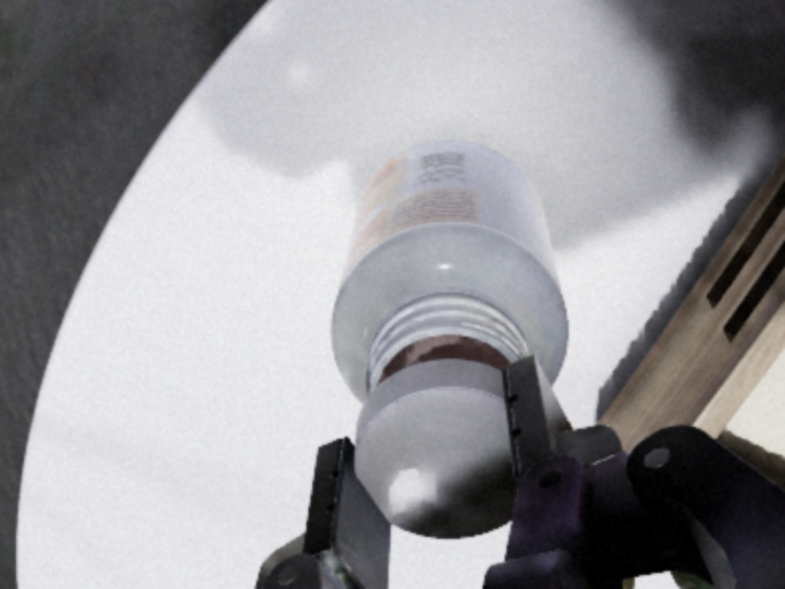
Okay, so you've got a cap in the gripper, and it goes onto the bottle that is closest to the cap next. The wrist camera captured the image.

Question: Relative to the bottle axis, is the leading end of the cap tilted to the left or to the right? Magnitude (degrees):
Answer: 1 deg left
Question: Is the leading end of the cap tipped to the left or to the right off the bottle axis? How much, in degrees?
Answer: 1 deg left
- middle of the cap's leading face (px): (449, 437)
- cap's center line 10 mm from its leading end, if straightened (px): (449, 465)
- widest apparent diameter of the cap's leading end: 187 px
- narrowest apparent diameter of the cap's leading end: 150 px
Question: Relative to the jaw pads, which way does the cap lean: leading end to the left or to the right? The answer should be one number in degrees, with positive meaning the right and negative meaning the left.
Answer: 0
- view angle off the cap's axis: 36 deg
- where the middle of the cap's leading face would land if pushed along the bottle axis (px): (449, 428)
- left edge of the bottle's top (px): (367, 398)
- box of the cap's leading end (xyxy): [356, 358, 542, 508]
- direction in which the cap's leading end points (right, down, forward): [0.01, -0.51, 0.86]
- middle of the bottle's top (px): (449, 399)
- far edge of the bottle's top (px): (449, 465)
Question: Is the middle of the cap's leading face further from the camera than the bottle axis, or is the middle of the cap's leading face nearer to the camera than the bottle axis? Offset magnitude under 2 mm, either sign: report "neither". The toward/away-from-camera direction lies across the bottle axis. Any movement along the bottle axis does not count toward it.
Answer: further
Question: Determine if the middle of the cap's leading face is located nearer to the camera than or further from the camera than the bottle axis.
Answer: further
